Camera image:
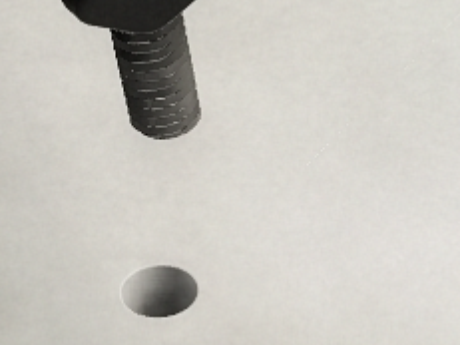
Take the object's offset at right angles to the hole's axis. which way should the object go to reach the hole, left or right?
left
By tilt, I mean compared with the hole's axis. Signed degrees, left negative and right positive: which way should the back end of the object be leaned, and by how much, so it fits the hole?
+7°
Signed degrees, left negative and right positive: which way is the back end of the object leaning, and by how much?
-7°
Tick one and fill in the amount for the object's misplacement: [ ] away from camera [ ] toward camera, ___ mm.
Away from camera, 1.2 mm
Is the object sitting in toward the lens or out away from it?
out
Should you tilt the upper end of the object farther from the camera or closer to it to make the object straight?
farther
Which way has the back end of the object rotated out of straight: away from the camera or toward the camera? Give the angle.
Toward the camera, 3°
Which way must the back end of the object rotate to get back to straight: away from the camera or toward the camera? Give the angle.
Away from the camera, 3°
